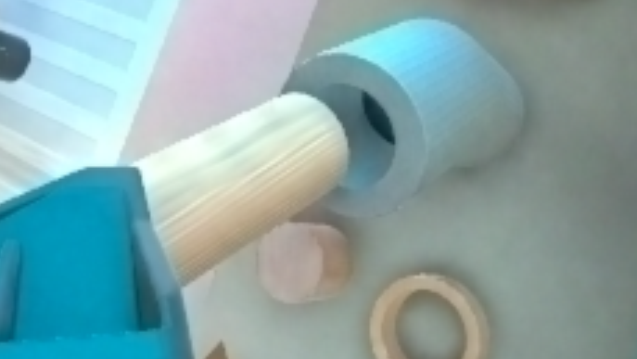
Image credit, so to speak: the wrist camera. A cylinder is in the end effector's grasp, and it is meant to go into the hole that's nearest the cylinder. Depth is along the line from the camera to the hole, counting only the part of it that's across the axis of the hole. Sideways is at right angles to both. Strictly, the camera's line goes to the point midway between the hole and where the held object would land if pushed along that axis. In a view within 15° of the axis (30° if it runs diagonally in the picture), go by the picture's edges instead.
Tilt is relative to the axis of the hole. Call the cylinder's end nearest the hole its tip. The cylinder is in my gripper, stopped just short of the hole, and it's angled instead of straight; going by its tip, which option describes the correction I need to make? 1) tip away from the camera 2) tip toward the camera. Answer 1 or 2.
1

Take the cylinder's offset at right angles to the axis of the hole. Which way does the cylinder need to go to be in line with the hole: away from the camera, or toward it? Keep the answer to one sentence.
It needs to go toward the camera.
